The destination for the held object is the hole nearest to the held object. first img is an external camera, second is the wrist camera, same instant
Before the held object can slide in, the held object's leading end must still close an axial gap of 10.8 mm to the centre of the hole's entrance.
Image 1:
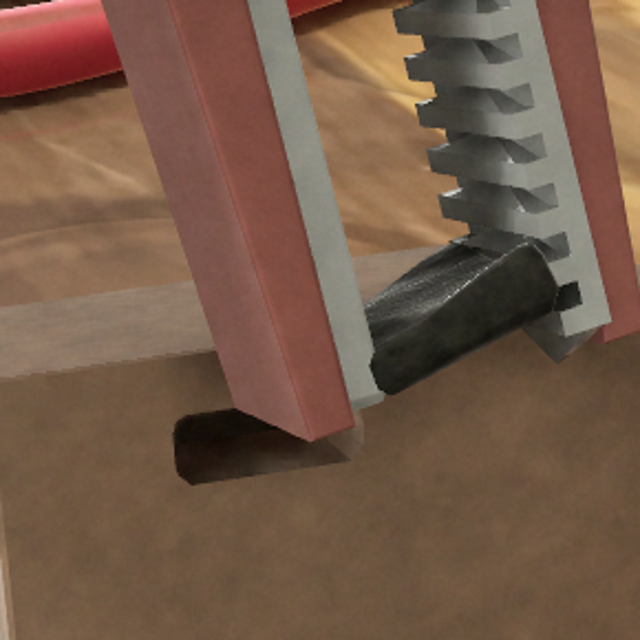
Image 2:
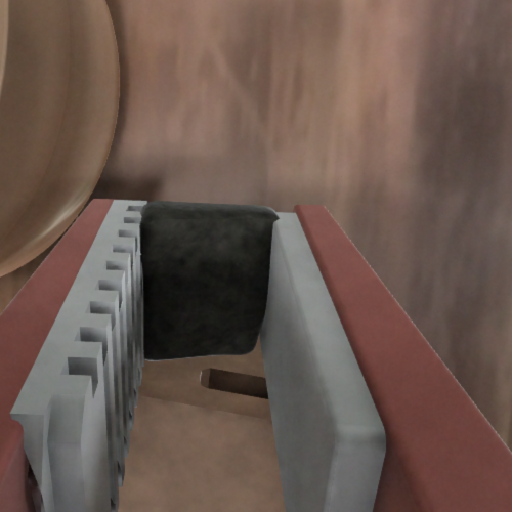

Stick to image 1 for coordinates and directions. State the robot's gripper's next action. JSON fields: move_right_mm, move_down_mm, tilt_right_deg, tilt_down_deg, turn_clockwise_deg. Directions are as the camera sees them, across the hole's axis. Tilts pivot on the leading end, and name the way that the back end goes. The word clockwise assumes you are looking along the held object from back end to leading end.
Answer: {"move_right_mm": -6.9, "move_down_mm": 13.3, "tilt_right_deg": 3, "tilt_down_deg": 10, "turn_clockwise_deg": 20}
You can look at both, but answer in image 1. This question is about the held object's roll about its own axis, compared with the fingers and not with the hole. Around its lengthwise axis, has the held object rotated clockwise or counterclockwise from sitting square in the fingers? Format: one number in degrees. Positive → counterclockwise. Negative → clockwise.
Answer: 10.6
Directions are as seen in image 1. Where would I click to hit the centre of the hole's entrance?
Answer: (269, 438)
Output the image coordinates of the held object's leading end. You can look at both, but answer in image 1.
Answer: (387, 314)
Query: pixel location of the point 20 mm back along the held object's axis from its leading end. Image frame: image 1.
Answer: (456, 325)
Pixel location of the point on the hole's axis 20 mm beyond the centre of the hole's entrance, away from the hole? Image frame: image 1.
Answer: (337, 501)
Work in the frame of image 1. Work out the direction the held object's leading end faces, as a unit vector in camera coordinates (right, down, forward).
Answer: [-0.13, -0.04, 0.99]
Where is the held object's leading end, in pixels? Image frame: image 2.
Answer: (196, 352)
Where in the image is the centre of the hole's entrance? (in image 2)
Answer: (253, 385)
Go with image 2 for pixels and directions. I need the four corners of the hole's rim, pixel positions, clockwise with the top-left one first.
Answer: (202, 366), (307, 385), (308, 406), (196, 386)
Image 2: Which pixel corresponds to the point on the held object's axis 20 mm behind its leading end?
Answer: (214, 218)
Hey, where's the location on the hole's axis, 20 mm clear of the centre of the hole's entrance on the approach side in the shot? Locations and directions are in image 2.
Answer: (272, 268)
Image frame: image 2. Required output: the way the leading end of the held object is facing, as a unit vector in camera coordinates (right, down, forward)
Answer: [-0.09, 0.85, 0.53]
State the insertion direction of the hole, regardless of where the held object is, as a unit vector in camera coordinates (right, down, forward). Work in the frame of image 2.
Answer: [-0.10, 0.93, 0.36]
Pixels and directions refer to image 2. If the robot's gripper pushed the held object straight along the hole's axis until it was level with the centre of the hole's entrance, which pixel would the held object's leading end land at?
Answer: (188, 420)
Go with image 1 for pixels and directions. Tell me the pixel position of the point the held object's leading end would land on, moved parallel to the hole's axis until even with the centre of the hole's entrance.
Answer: (348, 288)
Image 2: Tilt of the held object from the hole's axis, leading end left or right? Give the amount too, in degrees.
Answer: left, 1.4 degrees
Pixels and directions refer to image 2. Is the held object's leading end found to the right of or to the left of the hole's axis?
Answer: left
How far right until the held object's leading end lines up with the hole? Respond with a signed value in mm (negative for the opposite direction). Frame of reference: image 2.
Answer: 9
